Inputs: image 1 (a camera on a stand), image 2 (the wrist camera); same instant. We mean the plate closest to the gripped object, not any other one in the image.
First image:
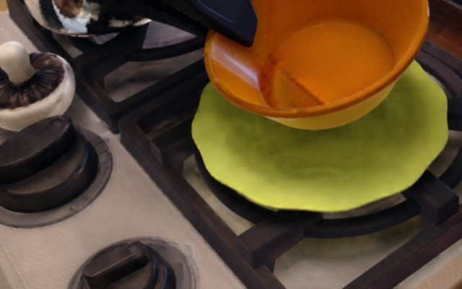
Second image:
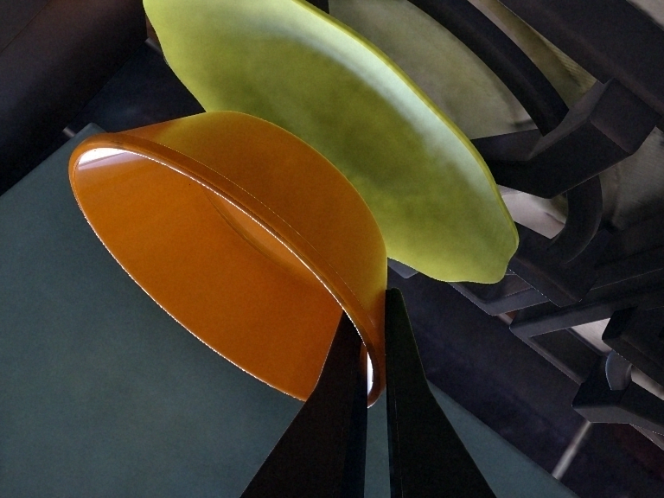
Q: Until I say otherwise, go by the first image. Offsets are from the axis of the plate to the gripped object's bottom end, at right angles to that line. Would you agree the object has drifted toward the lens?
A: No
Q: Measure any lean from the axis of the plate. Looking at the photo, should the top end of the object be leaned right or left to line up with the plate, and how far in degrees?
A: Right, 8.5°
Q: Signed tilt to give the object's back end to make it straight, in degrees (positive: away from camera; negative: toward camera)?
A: +6.3°
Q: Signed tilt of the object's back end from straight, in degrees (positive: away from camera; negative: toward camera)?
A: -6.3°
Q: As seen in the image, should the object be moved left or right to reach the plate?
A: Left
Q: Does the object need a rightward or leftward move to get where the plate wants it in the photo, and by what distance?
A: Leftward, 1 mm
